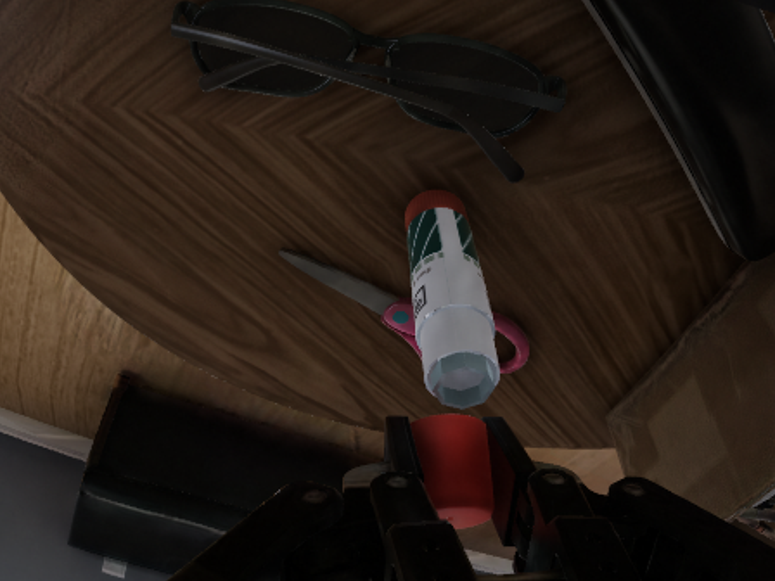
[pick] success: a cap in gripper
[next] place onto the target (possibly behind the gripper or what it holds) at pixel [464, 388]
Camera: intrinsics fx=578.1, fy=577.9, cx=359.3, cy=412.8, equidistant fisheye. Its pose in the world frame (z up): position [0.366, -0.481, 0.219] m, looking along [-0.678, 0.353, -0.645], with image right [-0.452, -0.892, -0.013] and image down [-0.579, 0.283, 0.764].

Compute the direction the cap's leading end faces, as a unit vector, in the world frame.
[0.22, -0.08, -0.97]
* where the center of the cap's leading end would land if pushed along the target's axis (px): (441, 405)
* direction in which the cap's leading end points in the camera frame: [-0.02, -0.89, 0.45]
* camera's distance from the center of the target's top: 17.4 cm
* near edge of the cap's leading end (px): (440, 413)

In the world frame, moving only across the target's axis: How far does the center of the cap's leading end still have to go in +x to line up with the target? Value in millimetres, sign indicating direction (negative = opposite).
4

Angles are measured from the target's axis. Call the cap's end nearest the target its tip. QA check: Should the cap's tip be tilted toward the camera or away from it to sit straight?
The tip should be tilted 13° away from the camera.

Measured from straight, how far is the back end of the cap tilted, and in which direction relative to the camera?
13°, away from the camera
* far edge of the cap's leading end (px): (446, 450)
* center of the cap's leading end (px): (443, 433)
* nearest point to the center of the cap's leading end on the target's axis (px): (467, 416)

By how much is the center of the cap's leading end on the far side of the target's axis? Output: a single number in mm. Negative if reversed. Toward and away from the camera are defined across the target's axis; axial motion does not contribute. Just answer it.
6

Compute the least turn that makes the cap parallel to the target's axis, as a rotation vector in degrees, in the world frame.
[5, 13, 0]
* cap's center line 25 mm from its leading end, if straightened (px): (450, 505)
